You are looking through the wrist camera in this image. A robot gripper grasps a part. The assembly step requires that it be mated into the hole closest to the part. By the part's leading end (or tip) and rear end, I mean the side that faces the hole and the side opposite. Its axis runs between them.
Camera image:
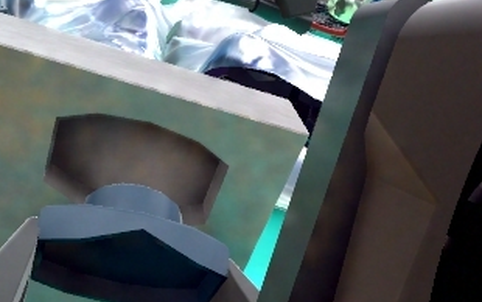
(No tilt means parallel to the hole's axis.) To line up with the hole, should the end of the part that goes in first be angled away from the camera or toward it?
away

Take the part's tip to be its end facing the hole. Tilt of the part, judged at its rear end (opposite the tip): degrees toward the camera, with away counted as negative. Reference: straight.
-22°

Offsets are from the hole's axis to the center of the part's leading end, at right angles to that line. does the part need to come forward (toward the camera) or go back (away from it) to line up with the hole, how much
forward, 2.5 mm

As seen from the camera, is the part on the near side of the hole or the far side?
far

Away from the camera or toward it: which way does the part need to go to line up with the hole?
toward
